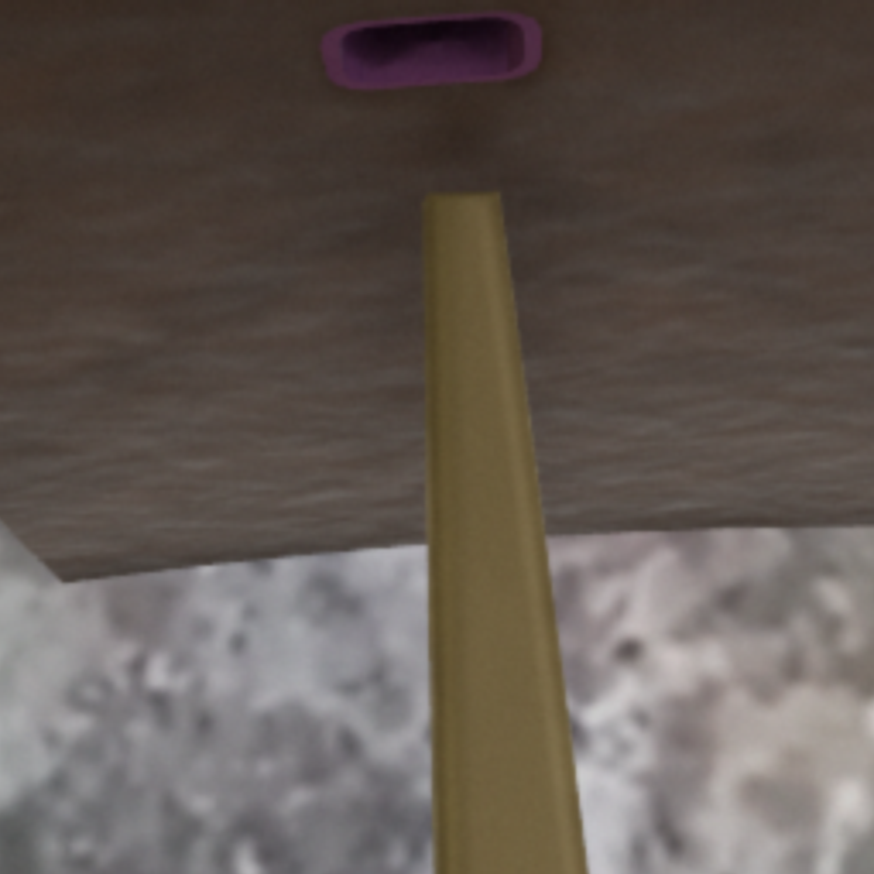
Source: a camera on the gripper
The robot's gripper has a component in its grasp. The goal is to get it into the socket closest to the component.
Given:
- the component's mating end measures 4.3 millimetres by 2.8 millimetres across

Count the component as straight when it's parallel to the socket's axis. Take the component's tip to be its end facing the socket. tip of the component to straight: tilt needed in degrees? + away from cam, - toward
+8°

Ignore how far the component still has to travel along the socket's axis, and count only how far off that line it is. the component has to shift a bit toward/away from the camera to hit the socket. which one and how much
toward, 7.9 mm

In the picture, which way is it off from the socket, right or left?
right

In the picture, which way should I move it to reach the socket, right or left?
left
